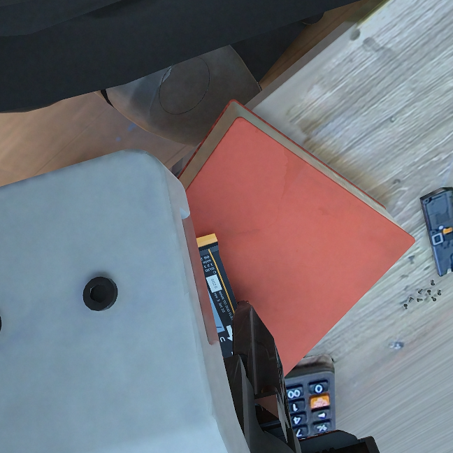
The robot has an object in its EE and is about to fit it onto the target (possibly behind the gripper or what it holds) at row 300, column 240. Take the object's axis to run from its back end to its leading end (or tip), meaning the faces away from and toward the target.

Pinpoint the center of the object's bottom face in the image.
(221, 307)

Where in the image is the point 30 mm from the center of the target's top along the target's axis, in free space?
(246, 344)

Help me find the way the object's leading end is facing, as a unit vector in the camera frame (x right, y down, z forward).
[-0.10, -0.41, 0.90]

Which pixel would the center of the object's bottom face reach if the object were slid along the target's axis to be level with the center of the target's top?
(220, 301)

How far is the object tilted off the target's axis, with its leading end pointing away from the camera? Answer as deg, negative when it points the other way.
0

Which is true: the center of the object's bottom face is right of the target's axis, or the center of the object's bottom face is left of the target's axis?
left

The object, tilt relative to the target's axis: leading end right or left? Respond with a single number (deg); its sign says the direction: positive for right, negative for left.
1

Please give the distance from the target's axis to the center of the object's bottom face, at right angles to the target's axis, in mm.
10.2
